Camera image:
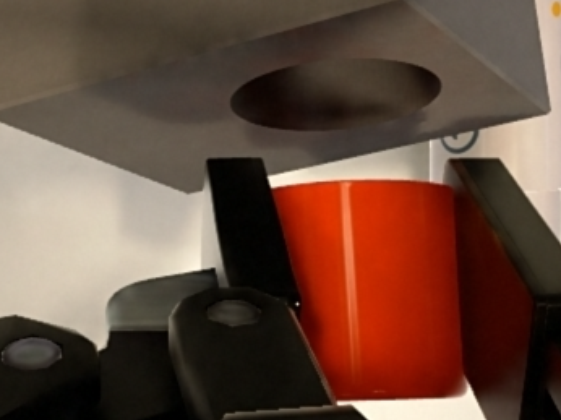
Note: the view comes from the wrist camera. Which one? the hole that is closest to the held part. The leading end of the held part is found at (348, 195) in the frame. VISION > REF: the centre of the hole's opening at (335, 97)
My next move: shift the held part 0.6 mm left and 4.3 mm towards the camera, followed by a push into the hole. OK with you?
No. That move goes the wrong way. Tilt the held part's back end 3° right and 7° towards the camera, pivoting on its leading end. Move the held part 0.6 mm left and 4.3 mm away from the camera. Then guide it straight in.
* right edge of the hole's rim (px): (441, 87)
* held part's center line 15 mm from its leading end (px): (354, 316)
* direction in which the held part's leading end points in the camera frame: [-0.03, -0.98, 0.21]
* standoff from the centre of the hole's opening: 14.8 mm
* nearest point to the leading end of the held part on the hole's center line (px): (345, 204)
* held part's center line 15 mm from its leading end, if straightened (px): (359, 313)
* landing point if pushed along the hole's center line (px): (338, 85)
